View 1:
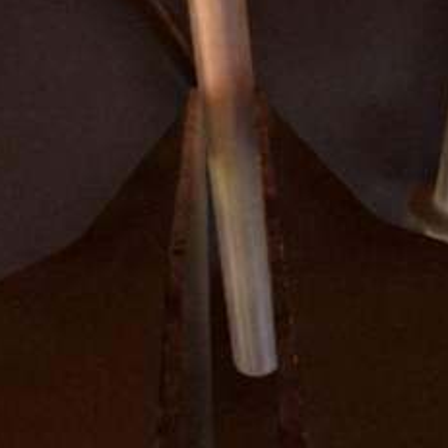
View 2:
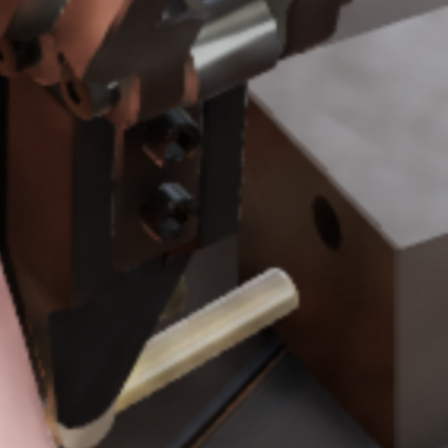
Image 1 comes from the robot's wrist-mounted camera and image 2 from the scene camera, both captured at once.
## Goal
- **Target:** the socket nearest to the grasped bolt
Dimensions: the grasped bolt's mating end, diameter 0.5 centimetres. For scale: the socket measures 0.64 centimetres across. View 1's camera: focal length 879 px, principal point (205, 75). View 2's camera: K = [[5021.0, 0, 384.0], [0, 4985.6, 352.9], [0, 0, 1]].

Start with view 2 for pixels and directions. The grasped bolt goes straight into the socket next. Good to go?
No. Swing the grasped bolt's back end 10.5° up in the image, pivoting on its leading end. Shift the grasped bolt 5.1 mm up in the image and 1.8 mm away from the camera. Then guide it straight in.
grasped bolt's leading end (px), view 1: (258, 361)
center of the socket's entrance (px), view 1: (303, 427)
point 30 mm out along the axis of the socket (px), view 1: (328, 197)
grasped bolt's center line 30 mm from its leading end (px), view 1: (227, 95)
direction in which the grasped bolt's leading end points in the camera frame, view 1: [0.12, 0.92, 0.37]
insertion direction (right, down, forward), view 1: [-0.02, 0.87, 0.48]
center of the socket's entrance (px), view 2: (326, 223)
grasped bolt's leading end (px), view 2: (286, 287)
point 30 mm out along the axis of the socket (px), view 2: (74, 308)
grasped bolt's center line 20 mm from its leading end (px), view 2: (132, 376)
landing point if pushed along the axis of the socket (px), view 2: (348, 265)
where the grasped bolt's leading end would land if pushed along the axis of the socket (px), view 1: (254, 411)
